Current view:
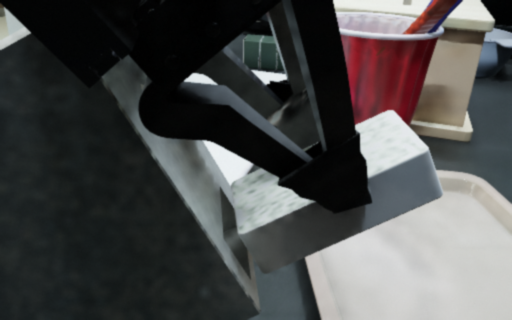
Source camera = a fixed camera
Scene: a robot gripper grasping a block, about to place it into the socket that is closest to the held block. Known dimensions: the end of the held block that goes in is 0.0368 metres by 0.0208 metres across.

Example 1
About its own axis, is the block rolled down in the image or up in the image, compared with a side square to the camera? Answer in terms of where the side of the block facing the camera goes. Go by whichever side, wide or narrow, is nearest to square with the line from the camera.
Down
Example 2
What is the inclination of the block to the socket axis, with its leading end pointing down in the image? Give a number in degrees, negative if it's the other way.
-1
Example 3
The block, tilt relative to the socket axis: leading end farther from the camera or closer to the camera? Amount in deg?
Closer, 1°
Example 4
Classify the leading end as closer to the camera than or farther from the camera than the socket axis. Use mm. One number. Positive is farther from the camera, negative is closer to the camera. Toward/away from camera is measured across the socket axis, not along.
-0.2
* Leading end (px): (245, 226)
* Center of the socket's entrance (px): (234, 230)
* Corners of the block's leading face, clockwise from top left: (229, 182), (251, 219), (262, 276), (237, 236)
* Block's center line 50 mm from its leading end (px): (365, 171)
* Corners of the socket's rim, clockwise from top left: (219, 185), (243, 223), (251, 280), (223, 239)
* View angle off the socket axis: 77°
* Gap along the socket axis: 4.5 mm
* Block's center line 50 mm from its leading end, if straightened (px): (364, 170)
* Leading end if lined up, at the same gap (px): (244, 225)
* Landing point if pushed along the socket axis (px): (235, 231)
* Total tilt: 1°
